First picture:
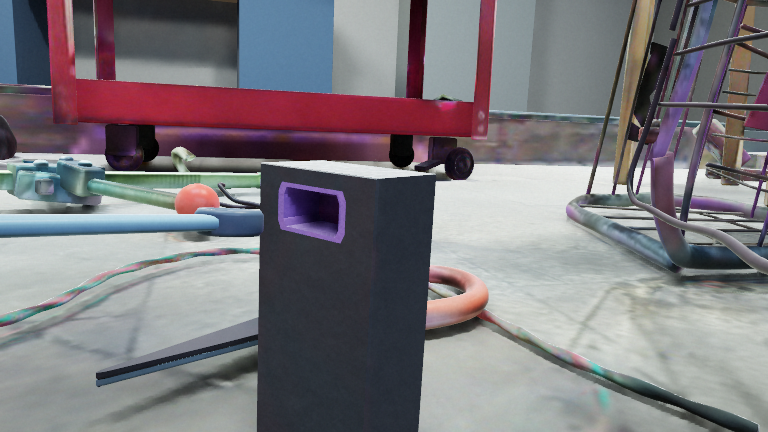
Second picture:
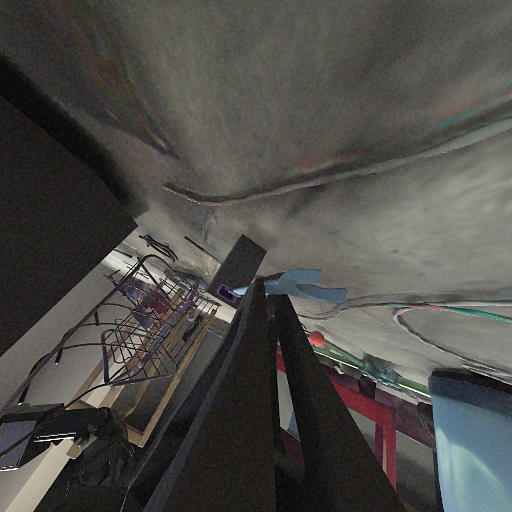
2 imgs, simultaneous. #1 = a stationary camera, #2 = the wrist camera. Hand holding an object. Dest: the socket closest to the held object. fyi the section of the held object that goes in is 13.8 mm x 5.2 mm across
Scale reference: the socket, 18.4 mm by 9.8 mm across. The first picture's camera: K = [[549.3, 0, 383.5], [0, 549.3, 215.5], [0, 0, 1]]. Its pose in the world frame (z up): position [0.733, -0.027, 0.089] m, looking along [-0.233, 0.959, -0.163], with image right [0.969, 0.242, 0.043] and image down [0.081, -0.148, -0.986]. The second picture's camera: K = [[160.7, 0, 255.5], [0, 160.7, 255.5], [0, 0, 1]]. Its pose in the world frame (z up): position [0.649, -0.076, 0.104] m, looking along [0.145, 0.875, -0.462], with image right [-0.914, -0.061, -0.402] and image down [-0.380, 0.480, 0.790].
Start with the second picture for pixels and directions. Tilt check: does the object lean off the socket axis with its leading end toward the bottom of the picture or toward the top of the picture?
up
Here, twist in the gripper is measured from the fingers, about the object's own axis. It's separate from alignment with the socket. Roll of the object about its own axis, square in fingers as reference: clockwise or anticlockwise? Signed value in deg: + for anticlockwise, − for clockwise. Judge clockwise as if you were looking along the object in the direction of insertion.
-6
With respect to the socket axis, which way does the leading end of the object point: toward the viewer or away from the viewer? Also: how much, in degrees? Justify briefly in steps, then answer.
Leading end at [233, 292]
50 mm back along its center line: [249, 290]
If it were straight, that would be at [255, 285]
The difference has a component of 7.1 px toward the viewer
At about 1.29 px/mm, that's 7.1 / 1.29 = 5.5 mm
Its tail end leans asin(5.5 / 50) = 6° that way, so its leading end points away from the viewer
Answer: 6 degrees away
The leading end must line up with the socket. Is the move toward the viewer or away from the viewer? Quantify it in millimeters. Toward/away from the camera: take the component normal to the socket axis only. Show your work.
The second picture: leading end at [233, 292], socket at [227, 293]
The first picture: leading end at [254, 221], socket at [310, 211]
Let g be the gap along the axis, d the offset away from the second picture's camera, and s the offset downward in the second picture
s ≈ 0.4 mm
In the second picture it looks 6.0 mm out along the axis: 0.28 g + 0.96 d = 6.0
In the first picture it looks 12.0 mm out along the axis: 0.72 g + 0.59 d + 0.36 s = 12.0
Solving: g = 14.9 mm, d = 1.9 mm
Answer: 1.9 mm toward
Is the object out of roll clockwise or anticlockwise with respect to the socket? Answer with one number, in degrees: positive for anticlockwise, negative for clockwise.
4
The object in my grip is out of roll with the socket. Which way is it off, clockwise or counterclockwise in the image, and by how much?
Counterclockwise, by 4°.
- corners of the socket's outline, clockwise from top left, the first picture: [284, 186], [339, 195], [337, 238], [283, 225]
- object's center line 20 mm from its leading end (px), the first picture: [173, 222]
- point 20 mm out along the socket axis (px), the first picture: [239, 220]
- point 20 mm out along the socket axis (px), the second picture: [233, 291]
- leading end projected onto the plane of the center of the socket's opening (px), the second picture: [229, 293]
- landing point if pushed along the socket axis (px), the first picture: [305, 214]
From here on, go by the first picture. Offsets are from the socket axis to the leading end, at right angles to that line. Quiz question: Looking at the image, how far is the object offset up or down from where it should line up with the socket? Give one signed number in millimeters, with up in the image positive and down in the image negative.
-0.6 mm
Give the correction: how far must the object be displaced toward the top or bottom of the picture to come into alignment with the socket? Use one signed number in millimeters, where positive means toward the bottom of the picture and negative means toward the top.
-0.6 mm
